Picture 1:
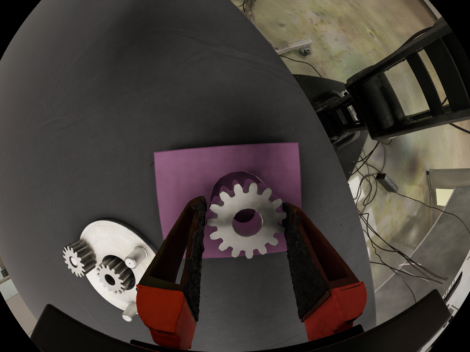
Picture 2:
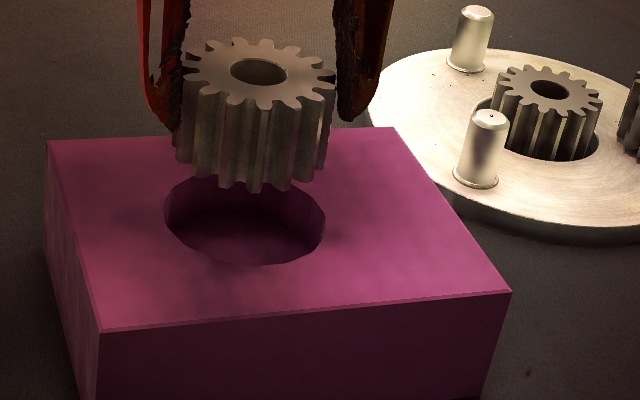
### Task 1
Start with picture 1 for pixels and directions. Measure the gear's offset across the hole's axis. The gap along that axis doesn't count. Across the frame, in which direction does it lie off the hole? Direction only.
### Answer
right

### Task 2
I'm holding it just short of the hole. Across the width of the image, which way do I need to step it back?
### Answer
To the left.

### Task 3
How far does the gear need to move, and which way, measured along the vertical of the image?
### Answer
2.1 mm toward the top
